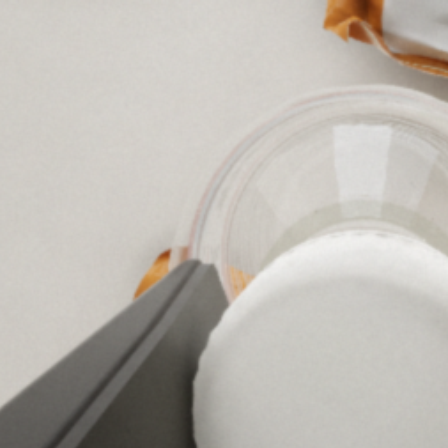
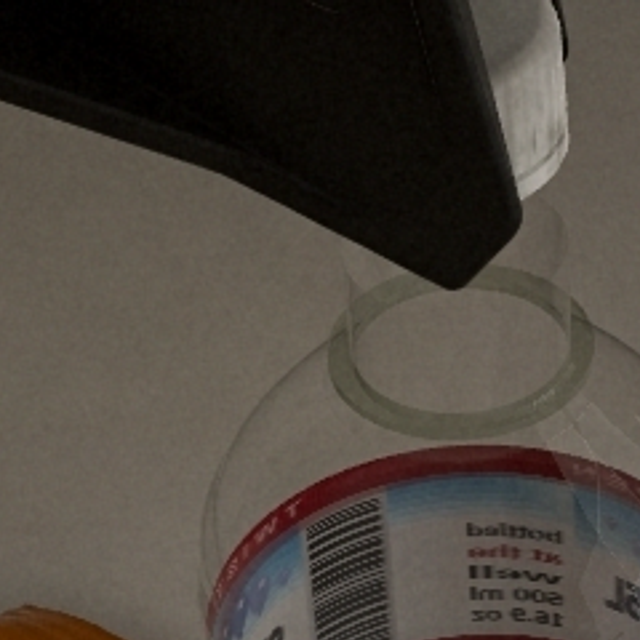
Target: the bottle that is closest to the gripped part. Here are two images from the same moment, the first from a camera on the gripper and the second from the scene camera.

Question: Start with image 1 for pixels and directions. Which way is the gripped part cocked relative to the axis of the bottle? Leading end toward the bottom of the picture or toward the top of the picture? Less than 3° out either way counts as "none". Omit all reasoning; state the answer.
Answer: none
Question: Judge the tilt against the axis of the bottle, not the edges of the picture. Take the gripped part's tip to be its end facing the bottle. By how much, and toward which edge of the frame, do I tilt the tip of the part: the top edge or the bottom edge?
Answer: 2° toward the bottom edge
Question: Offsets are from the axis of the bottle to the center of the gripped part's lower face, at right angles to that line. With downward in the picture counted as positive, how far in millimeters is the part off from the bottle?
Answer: +2 mm
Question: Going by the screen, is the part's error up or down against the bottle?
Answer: The error is down on the screen.
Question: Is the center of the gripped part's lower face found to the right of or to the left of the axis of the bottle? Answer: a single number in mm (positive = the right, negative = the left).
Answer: 0
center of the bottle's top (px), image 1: (365, 316)
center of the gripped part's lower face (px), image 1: (363, 375)
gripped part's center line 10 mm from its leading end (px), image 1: (361, 404)
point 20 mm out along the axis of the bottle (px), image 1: (363, 345)
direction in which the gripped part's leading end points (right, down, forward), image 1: [-0.04, -0.23, 0.97]
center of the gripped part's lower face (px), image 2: (432, 143)
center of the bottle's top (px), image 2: (460, 342)
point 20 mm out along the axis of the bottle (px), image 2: (451, 196)
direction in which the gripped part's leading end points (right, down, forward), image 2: [0.10, 0.75, 0.65]
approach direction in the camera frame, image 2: [0.08, 0.74, 0.67]
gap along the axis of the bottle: 27 mm
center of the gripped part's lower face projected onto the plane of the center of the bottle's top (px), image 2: (445, 341)
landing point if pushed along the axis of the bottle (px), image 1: (365, 328)
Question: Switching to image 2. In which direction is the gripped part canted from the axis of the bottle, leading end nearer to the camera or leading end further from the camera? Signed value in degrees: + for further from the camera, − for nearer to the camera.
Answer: -1
